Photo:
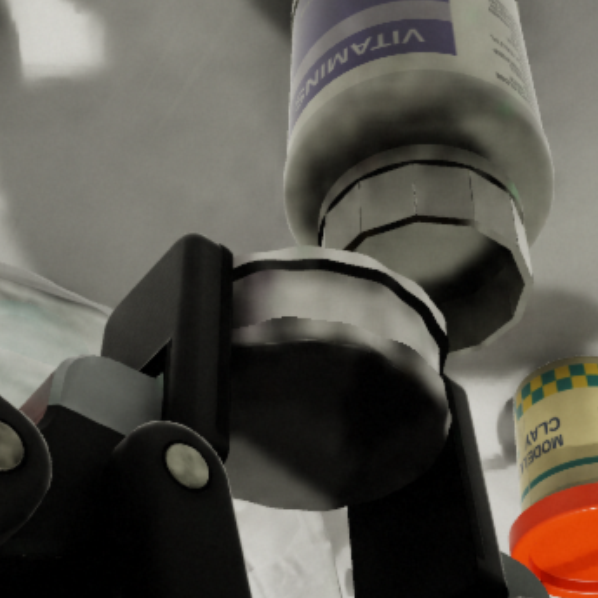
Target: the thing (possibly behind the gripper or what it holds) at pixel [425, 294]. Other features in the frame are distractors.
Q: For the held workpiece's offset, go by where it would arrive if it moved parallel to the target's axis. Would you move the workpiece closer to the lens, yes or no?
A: No
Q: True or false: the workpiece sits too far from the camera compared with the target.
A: False
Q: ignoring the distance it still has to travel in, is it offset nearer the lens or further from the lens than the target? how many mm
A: nearer the lens, 9.7 mm
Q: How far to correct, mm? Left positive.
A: -18.2 mm
